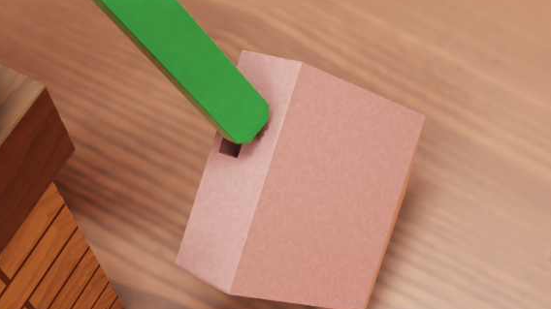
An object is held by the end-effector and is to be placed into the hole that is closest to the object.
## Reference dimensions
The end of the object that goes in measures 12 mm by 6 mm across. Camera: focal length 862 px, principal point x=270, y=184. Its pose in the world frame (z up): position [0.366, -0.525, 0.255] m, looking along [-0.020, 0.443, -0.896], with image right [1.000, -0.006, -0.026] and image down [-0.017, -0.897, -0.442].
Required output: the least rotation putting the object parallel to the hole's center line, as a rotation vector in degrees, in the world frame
[18, -8, 15]
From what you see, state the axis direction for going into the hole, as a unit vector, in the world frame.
[0.67, 0.14, -0.73]
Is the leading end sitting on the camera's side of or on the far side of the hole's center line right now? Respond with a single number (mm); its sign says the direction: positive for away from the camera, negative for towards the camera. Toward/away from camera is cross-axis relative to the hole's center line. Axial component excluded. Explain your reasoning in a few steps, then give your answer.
Leading end at x=253, y=128, hole at x=235, y=129
Gap along the axis ≈ 2.5 mm
Pushed straight in, it lands at x=260, y=130
Its miss has a component of 23.7 px towards the camera
Scale that way ≈ 2.79 px/mm
Offset = 23.7 / 2.79 = 8.5 mm
Answer: -8.5
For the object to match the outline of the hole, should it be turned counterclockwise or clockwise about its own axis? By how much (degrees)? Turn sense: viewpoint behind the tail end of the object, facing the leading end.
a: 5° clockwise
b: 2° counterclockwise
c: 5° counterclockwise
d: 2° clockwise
c
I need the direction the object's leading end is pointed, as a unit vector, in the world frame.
[0.54, -0.26, -0.80]
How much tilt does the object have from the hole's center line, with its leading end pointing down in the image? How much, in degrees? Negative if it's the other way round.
24
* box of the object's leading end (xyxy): [233, 110, 273, 147]
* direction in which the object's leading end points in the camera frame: [0.56, 0.58, 0.59]
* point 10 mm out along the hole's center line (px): x=205, y=119
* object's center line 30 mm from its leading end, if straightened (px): x=153, y=95
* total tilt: 25°
